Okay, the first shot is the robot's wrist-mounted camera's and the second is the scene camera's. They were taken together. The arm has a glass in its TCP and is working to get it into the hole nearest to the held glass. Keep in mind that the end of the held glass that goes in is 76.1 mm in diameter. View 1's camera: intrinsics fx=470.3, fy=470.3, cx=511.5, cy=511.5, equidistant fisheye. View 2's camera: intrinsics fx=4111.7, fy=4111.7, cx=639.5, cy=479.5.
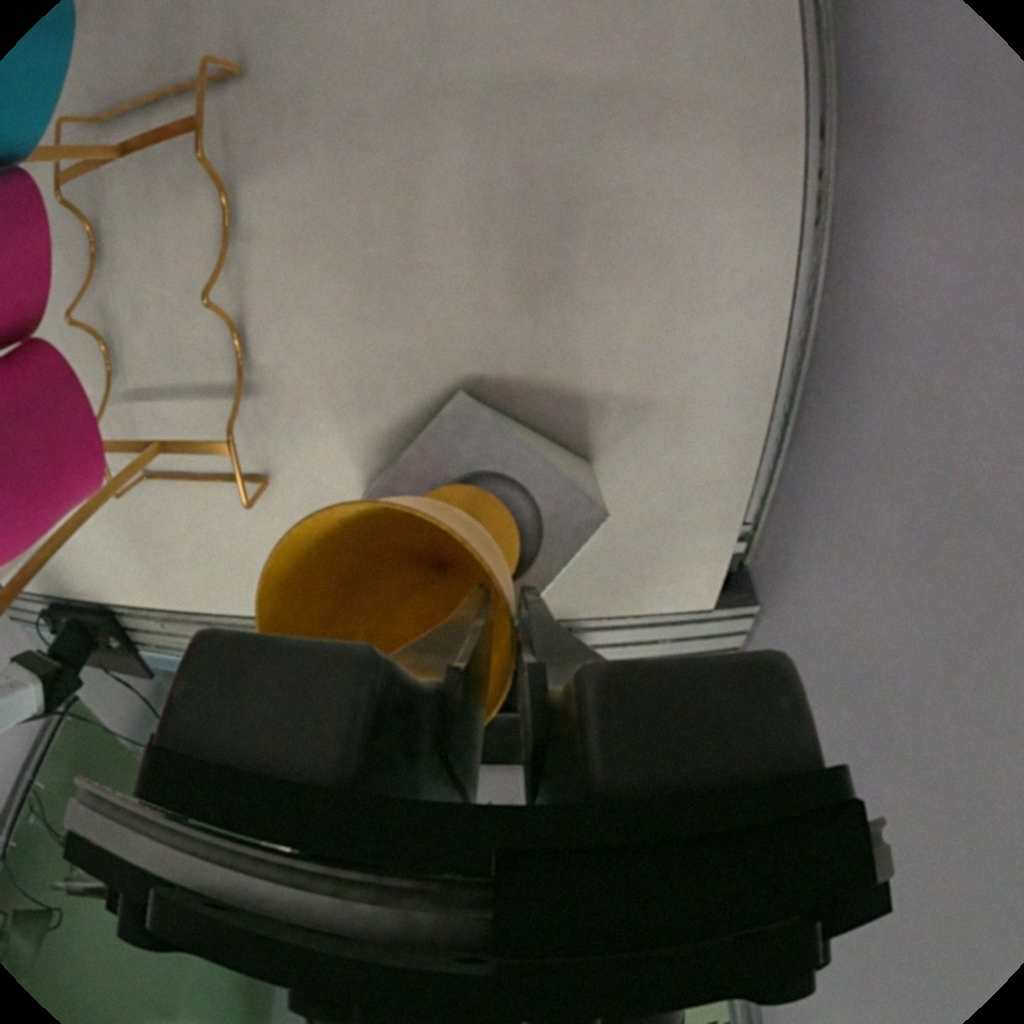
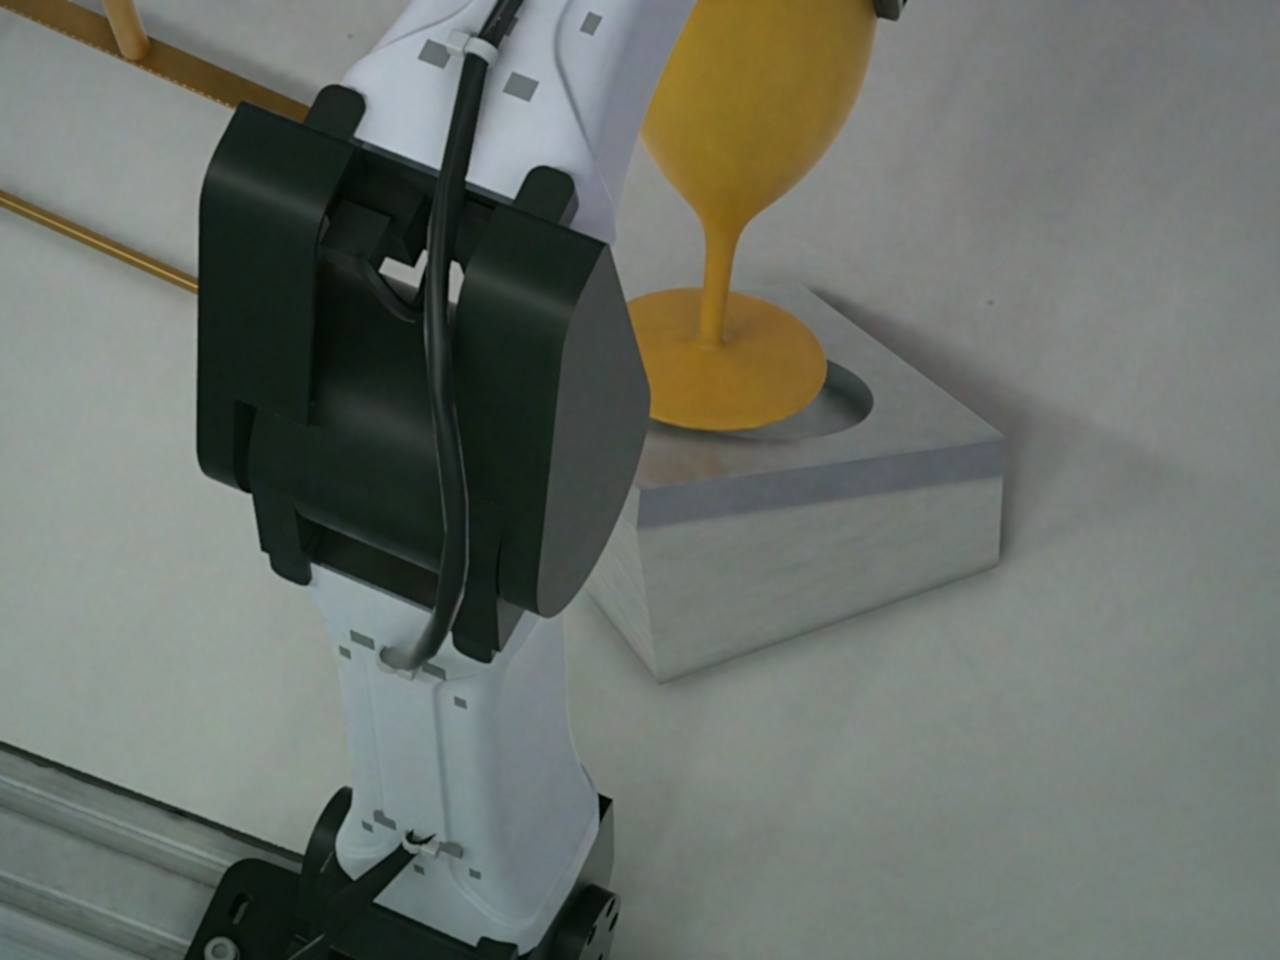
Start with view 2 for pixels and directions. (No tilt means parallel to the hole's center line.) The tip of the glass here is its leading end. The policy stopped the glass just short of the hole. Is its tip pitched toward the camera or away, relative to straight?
Its tip is pitched away from the camera.
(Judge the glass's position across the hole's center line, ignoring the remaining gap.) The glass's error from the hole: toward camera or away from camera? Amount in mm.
Toward camera, 6.0 mm.
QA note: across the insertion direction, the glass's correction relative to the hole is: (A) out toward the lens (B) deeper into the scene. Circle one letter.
B
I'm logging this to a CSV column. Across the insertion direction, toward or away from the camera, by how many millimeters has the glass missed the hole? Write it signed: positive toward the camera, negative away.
6.0
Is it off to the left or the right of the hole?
left
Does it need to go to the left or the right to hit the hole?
right
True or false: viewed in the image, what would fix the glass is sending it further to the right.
True
